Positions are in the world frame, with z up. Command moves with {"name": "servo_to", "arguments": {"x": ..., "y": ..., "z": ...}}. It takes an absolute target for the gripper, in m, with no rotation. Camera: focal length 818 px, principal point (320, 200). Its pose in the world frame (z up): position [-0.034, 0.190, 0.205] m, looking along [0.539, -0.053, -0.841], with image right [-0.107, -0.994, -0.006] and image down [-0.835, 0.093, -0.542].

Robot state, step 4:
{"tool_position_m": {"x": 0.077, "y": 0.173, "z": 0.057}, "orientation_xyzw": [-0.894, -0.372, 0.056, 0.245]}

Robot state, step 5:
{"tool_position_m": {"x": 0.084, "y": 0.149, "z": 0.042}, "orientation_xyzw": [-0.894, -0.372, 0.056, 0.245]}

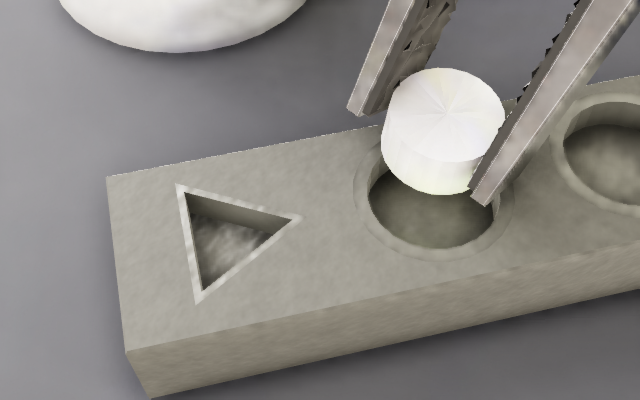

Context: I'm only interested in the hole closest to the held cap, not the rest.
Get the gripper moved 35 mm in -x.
{"name": "servo_to", "arguments": {"x": 0.049, "y": 0.149, "z": 0.042}}
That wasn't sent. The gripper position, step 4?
{"x": 0.077, "y": 0.173, "z": 0.057}
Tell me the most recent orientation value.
[-0.894, -0.372, 0.056, 0.245]
